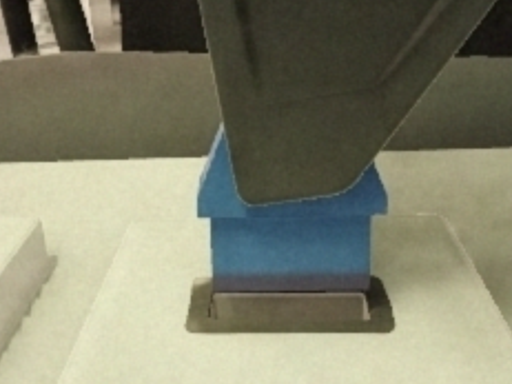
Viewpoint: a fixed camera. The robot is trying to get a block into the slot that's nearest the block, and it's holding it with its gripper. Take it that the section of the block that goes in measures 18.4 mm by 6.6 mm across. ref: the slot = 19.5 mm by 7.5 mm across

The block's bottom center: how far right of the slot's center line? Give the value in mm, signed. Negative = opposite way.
0.1

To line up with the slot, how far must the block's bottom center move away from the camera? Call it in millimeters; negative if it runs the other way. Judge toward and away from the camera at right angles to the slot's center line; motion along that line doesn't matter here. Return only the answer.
-0.1

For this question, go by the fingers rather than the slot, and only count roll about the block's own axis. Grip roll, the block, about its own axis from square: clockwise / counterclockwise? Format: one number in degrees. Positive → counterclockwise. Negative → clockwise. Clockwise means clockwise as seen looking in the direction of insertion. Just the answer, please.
5

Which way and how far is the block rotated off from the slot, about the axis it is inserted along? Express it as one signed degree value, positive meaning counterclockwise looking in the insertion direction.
+4°

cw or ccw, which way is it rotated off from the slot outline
ccw

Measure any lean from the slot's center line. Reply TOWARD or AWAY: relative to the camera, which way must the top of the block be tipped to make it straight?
TOWARD

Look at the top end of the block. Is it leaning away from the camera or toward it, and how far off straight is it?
Away from the camera, 9 degrees
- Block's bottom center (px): [287, 280]
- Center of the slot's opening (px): [287, 302]
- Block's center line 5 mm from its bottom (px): [287, 241]
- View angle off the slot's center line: 57°
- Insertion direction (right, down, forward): [0.07, 0.94, 0.34]
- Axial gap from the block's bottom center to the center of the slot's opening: 3.2 mm
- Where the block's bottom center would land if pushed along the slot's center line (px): [288, 302]
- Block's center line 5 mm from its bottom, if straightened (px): [286, 243]
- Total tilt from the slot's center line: 9°
